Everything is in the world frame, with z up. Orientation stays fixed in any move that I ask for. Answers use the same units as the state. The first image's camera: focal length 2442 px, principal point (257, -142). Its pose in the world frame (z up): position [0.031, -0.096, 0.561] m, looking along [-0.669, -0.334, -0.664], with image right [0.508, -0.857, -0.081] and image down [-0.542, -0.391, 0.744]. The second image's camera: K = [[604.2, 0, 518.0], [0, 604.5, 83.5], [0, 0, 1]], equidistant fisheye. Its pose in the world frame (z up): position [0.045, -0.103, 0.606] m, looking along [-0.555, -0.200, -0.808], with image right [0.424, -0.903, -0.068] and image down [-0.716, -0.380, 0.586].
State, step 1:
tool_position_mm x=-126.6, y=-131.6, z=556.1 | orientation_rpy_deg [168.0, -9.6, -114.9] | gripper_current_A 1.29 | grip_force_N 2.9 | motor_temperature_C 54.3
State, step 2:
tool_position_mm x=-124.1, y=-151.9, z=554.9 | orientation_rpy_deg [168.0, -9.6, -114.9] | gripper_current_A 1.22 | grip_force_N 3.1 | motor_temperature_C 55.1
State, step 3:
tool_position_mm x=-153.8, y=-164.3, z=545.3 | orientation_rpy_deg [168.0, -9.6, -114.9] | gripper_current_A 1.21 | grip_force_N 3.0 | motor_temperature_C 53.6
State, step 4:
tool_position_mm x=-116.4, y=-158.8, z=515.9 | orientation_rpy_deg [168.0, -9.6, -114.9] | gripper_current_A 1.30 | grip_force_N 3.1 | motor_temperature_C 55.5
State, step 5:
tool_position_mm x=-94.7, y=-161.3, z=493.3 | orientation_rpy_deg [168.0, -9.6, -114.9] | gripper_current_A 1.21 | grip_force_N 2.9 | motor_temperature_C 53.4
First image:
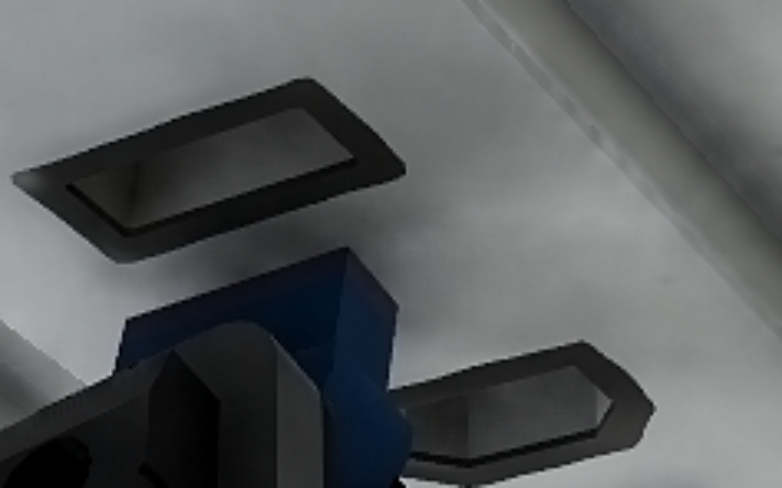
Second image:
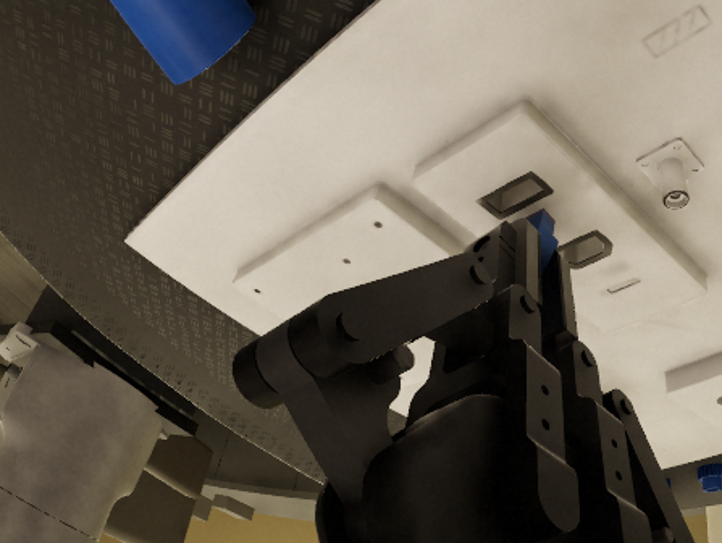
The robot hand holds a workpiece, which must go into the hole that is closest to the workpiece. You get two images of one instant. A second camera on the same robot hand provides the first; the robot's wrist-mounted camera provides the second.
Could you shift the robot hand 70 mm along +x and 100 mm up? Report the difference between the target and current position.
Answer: x=70.0, y=0.0, z=100.0

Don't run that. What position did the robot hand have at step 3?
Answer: x=-153.8, y=-164.3, z=545.3

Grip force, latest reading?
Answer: 2.9 N
